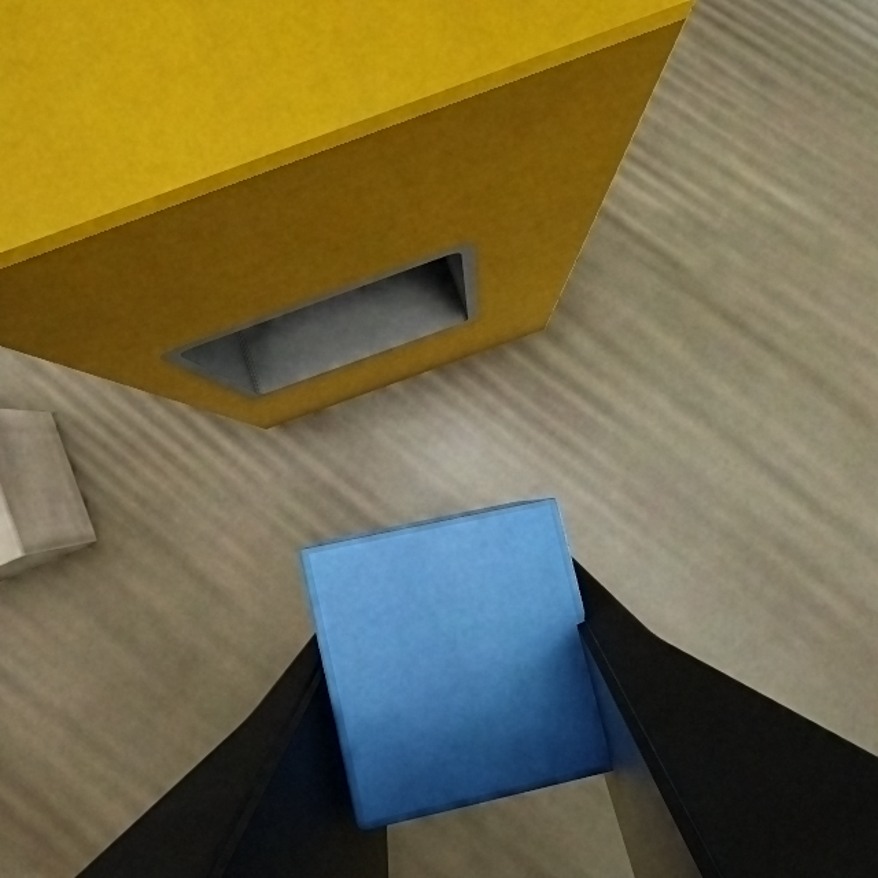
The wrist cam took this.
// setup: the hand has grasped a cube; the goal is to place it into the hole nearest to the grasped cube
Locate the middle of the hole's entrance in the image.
(346, 334)

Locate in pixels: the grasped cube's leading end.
(426, 521)

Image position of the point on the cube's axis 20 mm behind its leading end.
(457, 676)

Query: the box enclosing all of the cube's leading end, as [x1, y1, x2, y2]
[294, 495, 562, 549]

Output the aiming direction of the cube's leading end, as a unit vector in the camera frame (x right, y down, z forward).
[-0.20, -0.98, 0.10]

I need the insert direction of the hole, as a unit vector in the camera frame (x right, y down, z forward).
[-0.33, -0.94, 0.09]

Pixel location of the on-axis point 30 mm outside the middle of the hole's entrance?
(418, 539)

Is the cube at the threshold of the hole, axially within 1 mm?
no

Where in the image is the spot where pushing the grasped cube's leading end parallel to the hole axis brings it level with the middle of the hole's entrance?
(356, 322)

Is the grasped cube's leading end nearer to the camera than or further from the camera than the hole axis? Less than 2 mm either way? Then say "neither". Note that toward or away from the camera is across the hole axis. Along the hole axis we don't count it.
nearer

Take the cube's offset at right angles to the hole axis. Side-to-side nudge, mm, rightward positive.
-1.9 mm

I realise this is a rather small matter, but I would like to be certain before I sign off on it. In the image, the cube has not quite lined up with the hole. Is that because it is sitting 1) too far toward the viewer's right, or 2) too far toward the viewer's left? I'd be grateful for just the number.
1

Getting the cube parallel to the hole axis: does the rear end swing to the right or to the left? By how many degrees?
8 degrees right

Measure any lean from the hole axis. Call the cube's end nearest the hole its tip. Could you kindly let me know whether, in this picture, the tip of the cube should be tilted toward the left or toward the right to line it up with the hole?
The tip should be tilted toward the left.

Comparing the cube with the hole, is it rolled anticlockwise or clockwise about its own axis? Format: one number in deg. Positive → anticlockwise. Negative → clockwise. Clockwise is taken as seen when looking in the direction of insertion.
-6

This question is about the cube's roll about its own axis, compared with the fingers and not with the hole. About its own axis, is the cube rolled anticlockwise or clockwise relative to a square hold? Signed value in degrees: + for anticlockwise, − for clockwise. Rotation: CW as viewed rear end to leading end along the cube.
-9

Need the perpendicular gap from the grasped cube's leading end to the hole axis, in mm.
4.3
